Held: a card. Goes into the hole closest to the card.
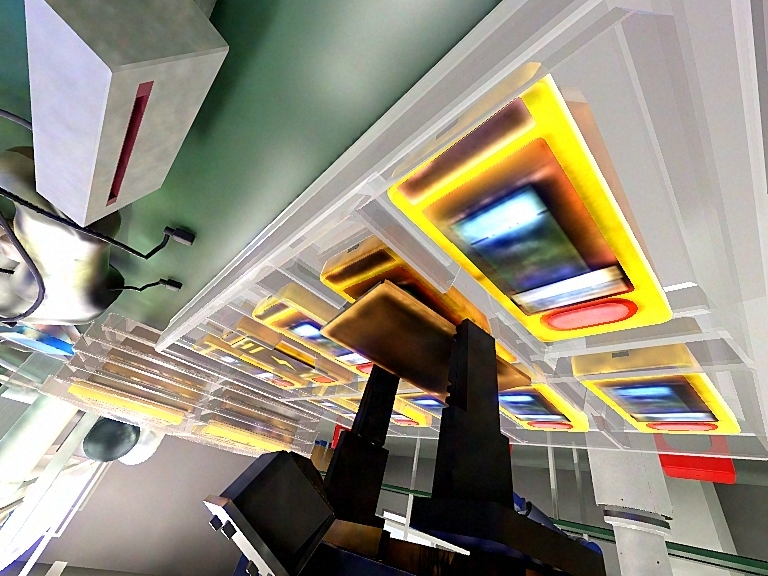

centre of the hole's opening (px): [124, 157]
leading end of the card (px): [346, 309]
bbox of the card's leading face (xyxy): [318, 277, 384, 332]
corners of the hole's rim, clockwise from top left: [136, 97], [149, 94], [116, 196], [107, 200]
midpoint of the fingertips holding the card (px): [425, 353]
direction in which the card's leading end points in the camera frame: [-0.78, -0.52, -0.33]
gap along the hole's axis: 86.2 mm
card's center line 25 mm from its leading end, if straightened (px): [382, 346]
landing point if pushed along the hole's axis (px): [169, 123]
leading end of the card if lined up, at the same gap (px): [316, 337]
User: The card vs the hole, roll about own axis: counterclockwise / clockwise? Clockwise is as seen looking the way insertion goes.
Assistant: clockwise
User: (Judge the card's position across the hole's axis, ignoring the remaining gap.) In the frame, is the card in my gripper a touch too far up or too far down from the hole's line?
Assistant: up
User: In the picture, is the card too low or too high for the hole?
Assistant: It's too high in the picture.
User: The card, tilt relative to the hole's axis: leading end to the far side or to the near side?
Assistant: far side
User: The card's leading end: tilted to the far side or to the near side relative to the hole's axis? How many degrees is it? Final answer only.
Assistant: 6° to the far side
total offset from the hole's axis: 17.2 mm
